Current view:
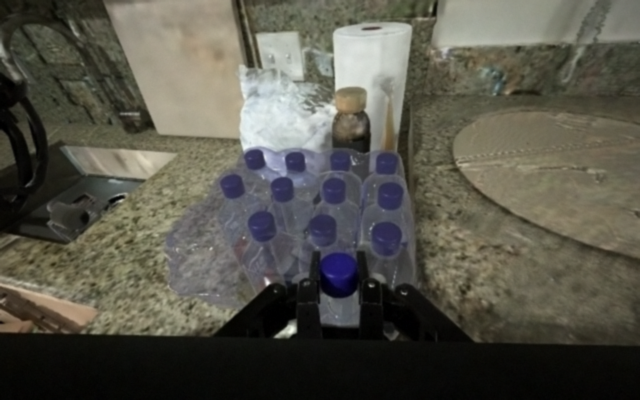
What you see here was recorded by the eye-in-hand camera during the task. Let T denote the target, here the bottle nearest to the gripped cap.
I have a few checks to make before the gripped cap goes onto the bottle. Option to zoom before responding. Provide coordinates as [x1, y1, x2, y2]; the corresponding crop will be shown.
[290, 230, 390, 330]
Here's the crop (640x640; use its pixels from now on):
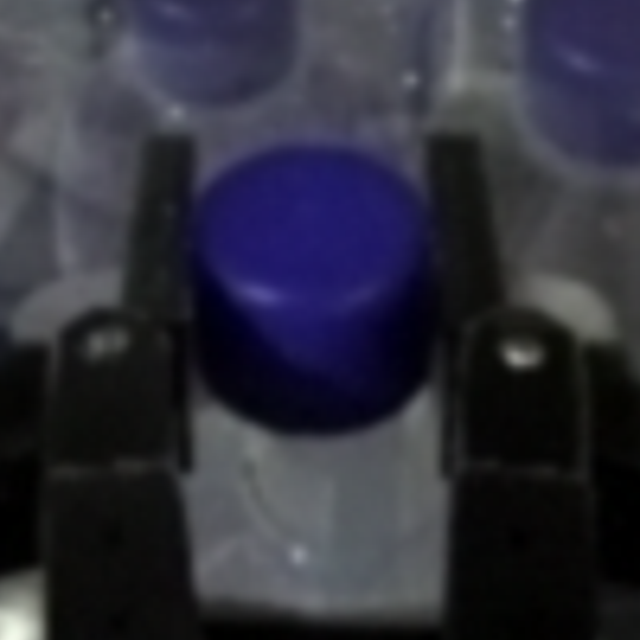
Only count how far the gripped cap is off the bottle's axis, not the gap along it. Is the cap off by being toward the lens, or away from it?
Away from the lens, 1.8 mm.
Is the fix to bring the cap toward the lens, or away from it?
Toward the lens, 1.8 mm.
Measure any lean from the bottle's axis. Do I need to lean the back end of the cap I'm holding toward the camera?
Yes.
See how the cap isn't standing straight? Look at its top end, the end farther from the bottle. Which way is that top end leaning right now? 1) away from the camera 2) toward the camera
1
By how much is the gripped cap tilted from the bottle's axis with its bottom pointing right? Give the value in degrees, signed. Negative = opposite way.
0
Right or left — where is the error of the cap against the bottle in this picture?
Left
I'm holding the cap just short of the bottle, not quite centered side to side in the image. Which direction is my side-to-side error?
Leftward.
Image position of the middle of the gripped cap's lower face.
(314, 344)
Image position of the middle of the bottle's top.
(339, 393)
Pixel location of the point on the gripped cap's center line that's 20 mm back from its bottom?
(306, 212)
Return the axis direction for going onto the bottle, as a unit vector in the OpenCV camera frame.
[0.08, 0.75, 0.65]
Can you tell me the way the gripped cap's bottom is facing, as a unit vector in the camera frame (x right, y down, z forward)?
[0.08, 0.90, 0.44]
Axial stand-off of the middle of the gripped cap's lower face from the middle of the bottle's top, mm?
8.1 mm
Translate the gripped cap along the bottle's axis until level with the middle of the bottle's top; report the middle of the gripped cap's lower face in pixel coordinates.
(316, 380)
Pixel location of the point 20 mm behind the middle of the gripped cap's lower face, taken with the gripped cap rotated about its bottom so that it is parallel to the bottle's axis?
(309, 247)
